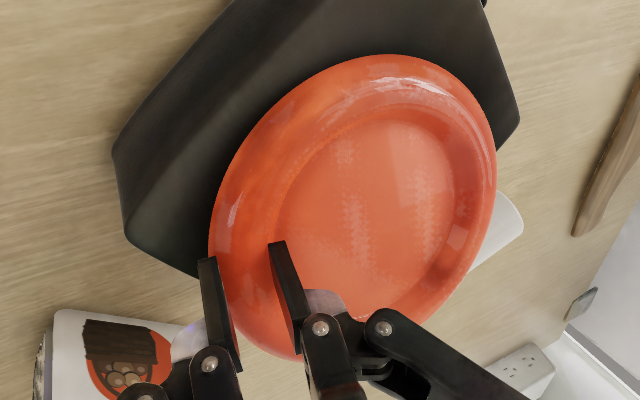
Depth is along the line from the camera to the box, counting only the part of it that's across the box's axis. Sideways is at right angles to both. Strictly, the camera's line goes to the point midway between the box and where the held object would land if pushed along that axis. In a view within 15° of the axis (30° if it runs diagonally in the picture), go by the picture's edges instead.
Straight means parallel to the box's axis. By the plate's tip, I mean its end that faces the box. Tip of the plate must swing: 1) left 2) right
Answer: 2
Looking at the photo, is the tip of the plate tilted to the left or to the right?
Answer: To the left.
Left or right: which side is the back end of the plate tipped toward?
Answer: Right
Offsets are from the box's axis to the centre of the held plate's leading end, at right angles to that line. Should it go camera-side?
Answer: Yes.
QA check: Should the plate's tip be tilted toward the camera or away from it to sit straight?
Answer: The tip should be tilted 9.5° toward the camera.
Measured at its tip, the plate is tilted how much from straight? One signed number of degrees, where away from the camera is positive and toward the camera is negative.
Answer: +9.5°
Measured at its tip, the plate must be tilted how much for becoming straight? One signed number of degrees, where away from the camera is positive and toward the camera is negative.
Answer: -9.5°
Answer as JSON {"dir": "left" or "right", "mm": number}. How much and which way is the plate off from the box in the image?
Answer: {"dir": "left", "mm": 14}
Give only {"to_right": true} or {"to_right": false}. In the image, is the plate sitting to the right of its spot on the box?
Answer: {"to_right": false}
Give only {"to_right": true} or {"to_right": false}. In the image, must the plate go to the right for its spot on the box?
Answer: {"to_right": true}
